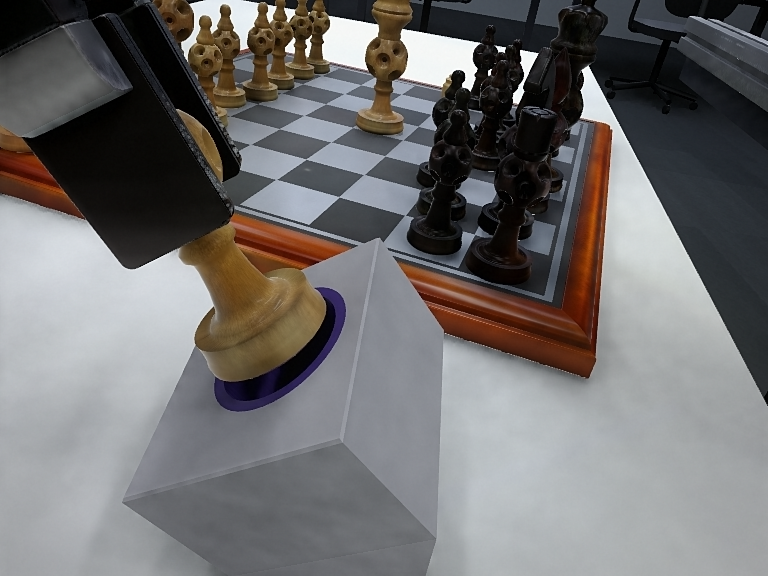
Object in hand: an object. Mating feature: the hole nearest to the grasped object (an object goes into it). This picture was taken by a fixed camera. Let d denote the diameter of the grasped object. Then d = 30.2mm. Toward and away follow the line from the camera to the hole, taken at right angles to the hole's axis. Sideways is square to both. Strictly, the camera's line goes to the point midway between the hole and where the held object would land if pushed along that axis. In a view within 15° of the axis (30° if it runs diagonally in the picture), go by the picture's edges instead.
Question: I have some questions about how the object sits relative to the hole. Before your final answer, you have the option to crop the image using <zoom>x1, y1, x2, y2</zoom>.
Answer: <zoom>100, 200, 370, 470</zoom>
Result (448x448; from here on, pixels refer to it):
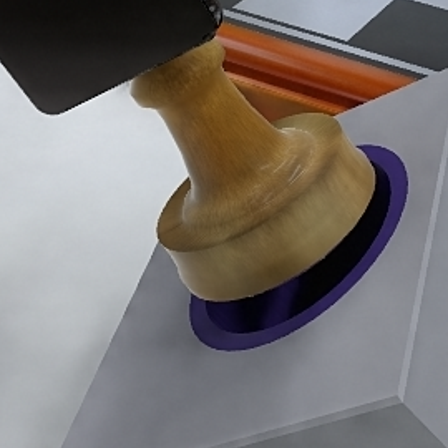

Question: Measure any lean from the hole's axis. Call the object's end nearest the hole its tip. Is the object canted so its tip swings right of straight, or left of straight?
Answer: Left

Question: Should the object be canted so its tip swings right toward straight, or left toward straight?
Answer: Right

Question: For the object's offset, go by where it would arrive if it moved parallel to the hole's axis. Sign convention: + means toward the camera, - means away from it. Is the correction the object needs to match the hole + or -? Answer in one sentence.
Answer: The correction is -.

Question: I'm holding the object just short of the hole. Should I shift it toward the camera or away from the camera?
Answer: I should shift it away from the camera.

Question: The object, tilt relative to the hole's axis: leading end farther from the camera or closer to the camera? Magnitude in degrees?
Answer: 1° closer

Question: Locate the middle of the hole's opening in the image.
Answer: (296, 240)

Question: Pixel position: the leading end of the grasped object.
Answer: (283, 227)

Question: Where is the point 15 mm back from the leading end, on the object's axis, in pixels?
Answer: (225, 145)

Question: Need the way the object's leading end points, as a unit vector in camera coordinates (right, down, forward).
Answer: [0.42, 0.77, 0.48]

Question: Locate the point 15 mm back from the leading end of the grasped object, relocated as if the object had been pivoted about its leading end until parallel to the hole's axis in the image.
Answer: (215, 154)

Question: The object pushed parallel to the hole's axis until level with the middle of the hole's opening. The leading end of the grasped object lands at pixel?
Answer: (300, 245)

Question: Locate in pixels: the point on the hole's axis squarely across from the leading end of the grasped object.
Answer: (278, 221)
